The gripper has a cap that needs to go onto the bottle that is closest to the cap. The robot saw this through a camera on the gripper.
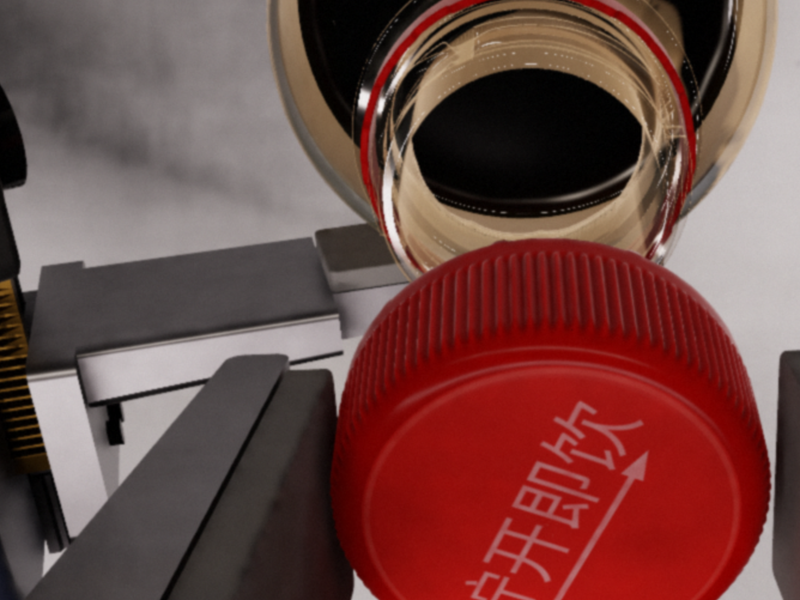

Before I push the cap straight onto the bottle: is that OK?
Not yet. Tilt the cap's back end 6 deg toward the camera, pivoting on its leading end. Shift the cap 10.4 mm toward the camera. Then guide it straight on.
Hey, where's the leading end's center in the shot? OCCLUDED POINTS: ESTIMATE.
(545, 413)
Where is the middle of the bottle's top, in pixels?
(530, 203)
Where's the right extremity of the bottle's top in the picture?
(685, 195)
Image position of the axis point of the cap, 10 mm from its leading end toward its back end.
(550, 499)
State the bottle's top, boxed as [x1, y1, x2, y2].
[377, 48, 684, 340]
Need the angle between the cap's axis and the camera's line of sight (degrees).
36 deg
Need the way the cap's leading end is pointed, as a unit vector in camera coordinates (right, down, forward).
[-0.01, -0.58, 0.81]
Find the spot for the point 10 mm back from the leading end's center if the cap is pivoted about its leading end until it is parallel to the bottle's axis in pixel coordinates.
(549, 487)
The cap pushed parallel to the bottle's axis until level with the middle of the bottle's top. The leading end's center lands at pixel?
(540, 317)
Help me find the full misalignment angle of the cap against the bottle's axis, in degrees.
6 deg
